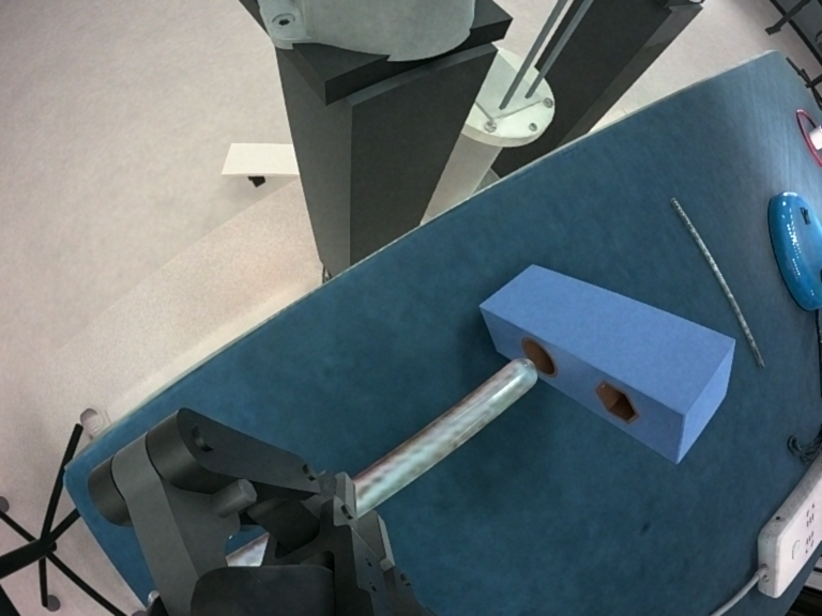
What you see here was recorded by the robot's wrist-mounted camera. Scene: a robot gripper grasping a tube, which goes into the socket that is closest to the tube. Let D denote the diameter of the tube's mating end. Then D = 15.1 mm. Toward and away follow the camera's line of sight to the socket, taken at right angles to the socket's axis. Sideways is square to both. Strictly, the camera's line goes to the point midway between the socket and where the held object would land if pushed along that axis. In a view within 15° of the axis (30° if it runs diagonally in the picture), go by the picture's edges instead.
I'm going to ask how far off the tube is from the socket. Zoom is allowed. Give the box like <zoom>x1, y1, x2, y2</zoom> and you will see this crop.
<zoom>410, 290, 580, 460</zoom>
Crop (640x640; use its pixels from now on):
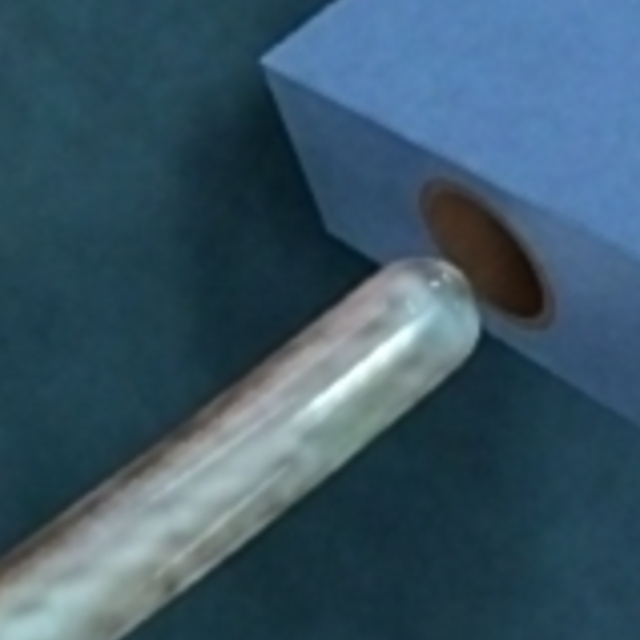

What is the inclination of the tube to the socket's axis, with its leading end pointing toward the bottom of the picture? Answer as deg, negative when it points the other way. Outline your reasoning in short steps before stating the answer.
Leading end at [461, 283]
50 mm back along its center line: [148, 532]
If it were straight, that would be at [150, 542]
The difference has a component of 9.4 px toward the top of the picture
At about 8.59 px/mm, that's 9.4 / 8.59 = 1.1 mm
Its back end leans asin(1.1 / 50) = 1° that way, so its leading end points toward the bottom of the picture
Final answer: +1

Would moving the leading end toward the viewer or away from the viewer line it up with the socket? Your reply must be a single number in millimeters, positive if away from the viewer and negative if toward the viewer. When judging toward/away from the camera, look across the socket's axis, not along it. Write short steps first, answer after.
Leading end at [461, 283], socket at [486, 255]
Gap along the axis ≈ 6.2 mm
Pushed straight in, it lands at [495, 252]
Its miss has a component of 9.4 px toward the viewer
Scale that way ≈ 3.12 px/mm
Offset = 9.4 / 3.12 = 3.0 mm
Final answer: +3.0

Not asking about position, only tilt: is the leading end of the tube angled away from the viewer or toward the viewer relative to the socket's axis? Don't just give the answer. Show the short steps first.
If it were straight, the tube would be seen about 68° from end-on
It's seen about 64° from end-on
Its back end leans 68 - 64 = 4° toward the viewer, so its leading end points away from the viewer
Final answer: Away
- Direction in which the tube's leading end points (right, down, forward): [0.80, -0.52, 0.29]
